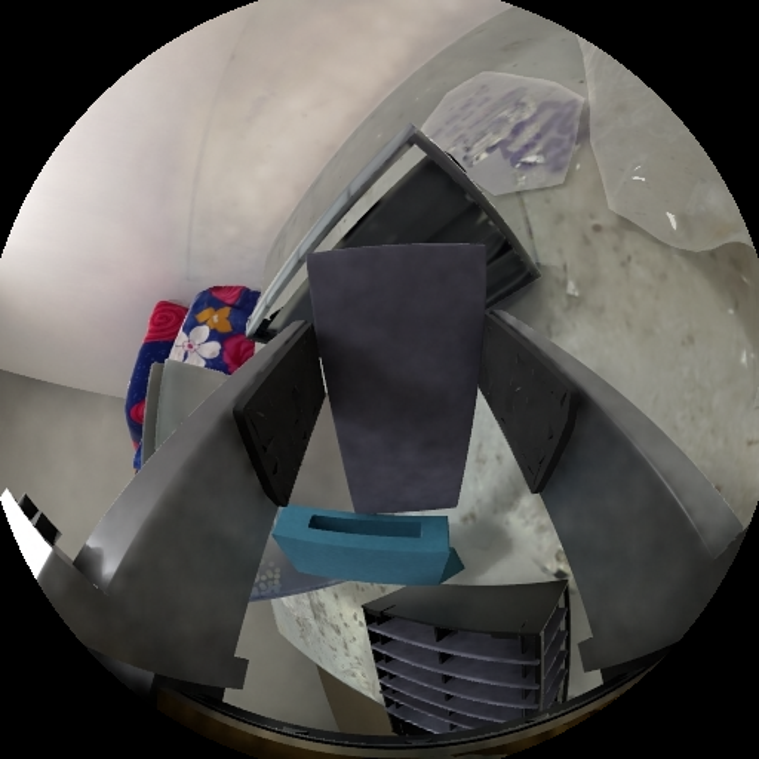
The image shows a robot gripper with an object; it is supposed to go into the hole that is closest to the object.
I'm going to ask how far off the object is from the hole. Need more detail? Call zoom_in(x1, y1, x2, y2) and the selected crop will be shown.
zoom_in(150, 150, 580, 580)
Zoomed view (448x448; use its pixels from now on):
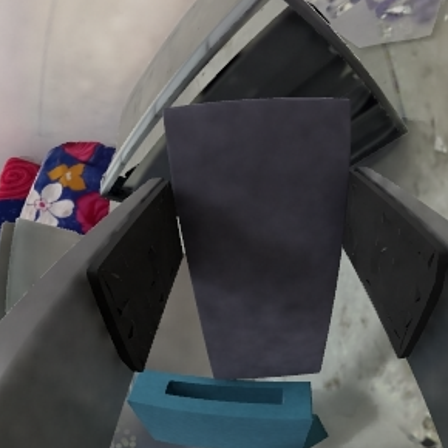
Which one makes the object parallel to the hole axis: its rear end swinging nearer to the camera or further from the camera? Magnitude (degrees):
Further, 1 degree
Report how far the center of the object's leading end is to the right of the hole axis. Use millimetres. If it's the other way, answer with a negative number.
19.4
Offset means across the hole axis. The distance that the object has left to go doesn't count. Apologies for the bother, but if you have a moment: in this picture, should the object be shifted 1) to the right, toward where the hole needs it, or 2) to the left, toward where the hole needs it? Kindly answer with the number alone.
2
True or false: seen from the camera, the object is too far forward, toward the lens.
False
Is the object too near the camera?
No
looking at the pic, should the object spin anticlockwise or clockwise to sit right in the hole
clockwise
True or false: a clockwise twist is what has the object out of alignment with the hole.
False
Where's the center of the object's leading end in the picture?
(267, 376)
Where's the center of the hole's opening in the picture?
(223, 393)
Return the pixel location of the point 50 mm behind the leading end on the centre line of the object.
(266, 289)
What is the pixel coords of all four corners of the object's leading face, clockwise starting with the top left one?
(214, 375), (318, 368), (320, 373), (214, 380)
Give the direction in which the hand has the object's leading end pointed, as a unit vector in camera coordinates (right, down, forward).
[0.07, 0.87, 0.49]
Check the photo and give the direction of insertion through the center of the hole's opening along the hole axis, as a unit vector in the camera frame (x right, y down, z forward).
[0.05, 0.88, 0.48]
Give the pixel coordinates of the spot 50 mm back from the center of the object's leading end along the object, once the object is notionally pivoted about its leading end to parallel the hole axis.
(268, 288)
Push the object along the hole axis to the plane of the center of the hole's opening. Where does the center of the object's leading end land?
(267, 380)
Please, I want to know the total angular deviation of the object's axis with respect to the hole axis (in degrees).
1 degree
